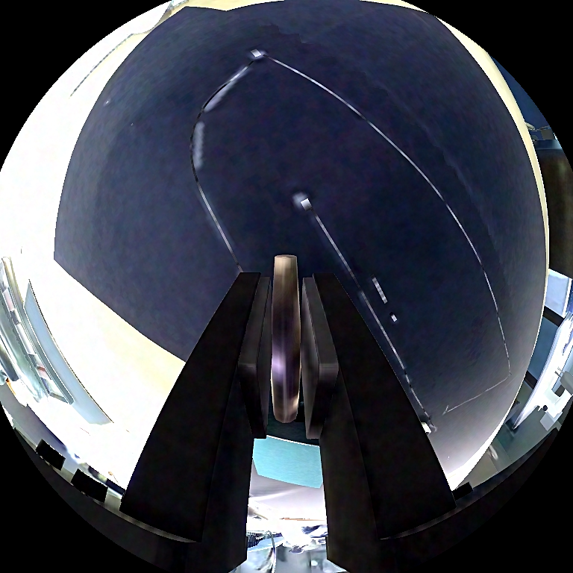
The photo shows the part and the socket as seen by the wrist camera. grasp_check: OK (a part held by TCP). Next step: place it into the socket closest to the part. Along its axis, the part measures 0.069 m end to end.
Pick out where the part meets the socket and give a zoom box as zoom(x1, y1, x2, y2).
zoom(220, 360, 330, 470)
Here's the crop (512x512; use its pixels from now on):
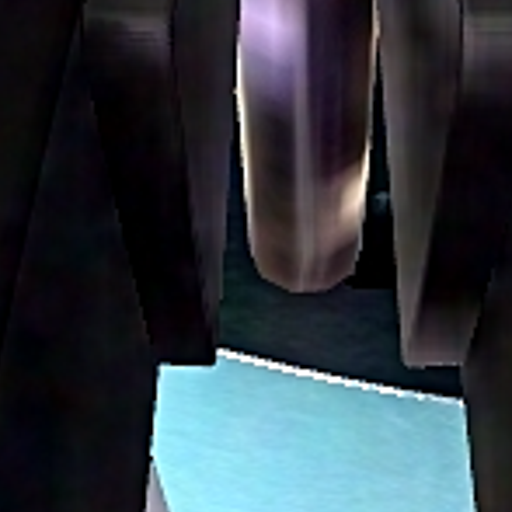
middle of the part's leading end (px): (305, 250)
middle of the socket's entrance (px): (373, 237)
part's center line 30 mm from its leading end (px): (306, 19)
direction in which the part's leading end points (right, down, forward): [0.00, 0.95, 0.31]
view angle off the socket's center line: 36°
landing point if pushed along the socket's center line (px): (305, 257)
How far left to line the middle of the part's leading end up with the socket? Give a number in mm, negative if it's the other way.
-6.5
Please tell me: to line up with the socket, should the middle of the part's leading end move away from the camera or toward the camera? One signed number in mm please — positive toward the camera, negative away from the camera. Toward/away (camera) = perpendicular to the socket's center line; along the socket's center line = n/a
-2.9
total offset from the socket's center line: 7.1 mm
